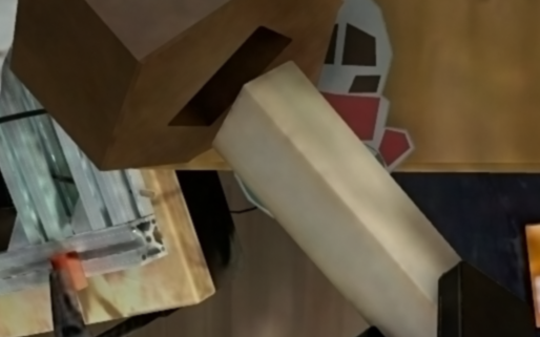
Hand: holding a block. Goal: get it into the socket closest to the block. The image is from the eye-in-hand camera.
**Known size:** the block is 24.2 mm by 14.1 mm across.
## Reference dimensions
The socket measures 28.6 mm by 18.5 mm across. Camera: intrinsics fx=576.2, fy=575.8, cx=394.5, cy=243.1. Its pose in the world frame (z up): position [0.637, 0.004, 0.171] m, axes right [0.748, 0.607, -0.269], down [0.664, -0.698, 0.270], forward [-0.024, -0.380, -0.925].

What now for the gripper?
Swing the block's back end 3° nearer to the camera, pivoting on its leading end. Turn it 36° clockwise, as seen from its back end. Then guide it straight in.

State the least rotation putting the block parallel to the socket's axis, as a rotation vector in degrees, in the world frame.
[0, -3, 1]

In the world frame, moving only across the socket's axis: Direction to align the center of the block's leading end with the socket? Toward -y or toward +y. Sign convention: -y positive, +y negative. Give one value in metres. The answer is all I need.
-0.001
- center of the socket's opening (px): (232, 80)
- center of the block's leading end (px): (249, 103)
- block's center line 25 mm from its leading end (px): (325, 192)
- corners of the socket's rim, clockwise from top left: (260, 24), (293, 39), (209, 126), (166, 125)
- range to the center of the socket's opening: 13.3 cm
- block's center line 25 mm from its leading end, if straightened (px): (325, 191)
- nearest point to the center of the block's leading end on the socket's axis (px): (250, 101)
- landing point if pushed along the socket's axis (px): (231, 83)
